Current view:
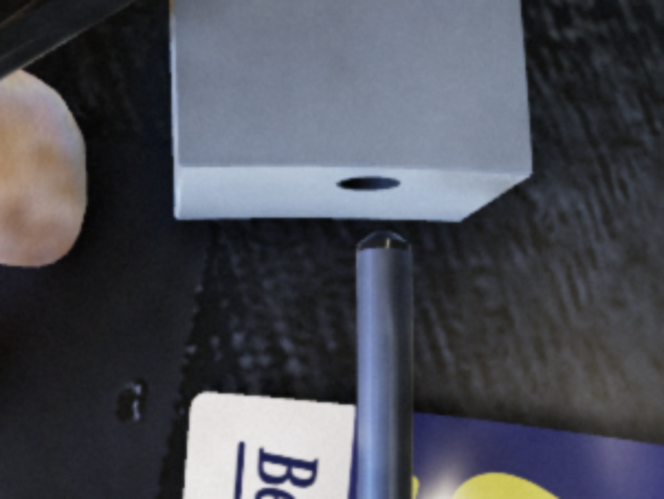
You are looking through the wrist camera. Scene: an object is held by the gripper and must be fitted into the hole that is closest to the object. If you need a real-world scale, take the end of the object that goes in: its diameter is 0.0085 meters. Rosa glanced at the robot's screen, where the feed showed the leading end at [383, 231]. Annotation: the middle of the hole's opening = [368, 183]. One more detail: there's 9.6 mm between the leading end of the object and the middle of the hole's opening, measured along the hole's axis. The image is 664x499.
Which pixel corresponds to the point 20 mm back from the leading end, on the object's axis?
[385, 357]
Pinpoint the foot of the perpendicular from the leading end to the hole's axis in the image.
[370, 240]
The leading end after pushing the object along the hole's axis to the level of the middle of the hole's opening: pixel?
[381, 172]
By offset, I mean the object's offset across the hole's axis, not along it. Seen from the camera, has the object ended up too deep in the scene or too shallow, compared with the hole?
Too shallow
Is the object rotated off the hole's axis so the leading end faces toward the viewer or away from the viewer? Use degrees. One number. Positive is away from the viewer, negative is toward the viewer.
4.8
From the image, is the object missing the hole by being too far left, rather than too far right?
No
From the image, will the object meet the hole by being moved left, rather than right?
Yes
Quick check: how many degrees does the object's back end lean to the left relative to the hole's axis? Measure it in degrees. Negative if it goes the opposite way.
1.0
